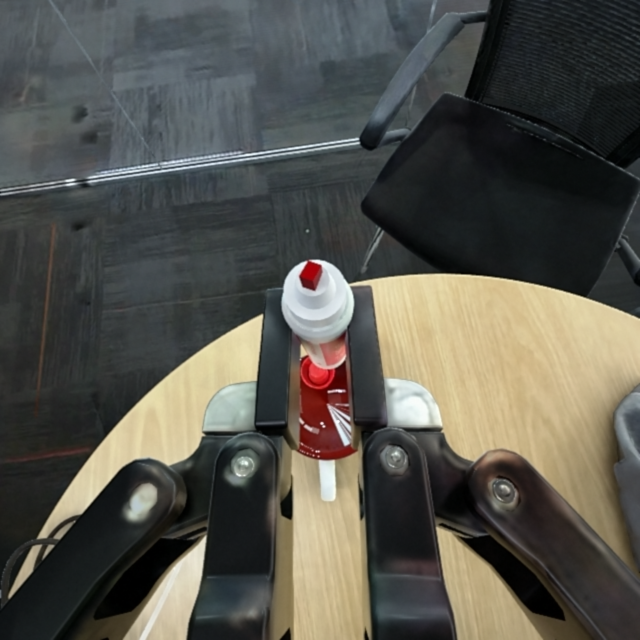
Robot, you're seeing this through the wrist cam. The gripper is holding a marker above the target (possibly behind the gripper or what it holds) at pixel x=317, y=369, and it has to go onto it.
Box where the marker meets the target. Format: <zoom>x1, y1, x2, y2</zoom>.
<zoom>270, 320, 370, 420</zoom>
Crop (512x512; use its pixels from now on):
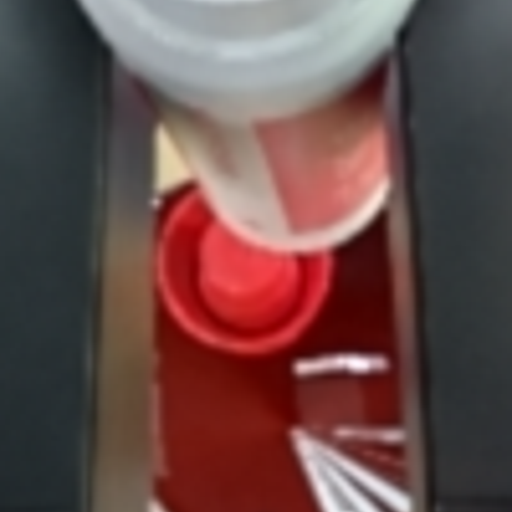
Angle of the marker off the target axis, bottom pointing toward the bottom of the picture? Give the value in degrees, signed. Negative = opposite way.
-6
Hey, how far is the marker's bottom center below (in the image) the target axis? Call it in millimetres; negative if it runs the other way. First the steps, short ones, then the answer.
Bottom at (295, 153), target at (240, 252)
Gap along the axis ≈ 27.3 mm
Pushed straight on, it lands at (302, 211)
Its miss has a component of 39.8 px toward the top of the picture
Scale that way ≈ 9.35 px/mm
Offset = 39.8 / 9.35 = 4.3 mm
Final answer: -4.3
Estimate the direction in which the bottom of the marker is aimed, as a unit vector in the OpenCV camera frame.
[0.05, 0.20, 0.98]
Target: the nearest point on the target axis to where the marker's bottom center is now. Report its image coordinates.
(224, 199)
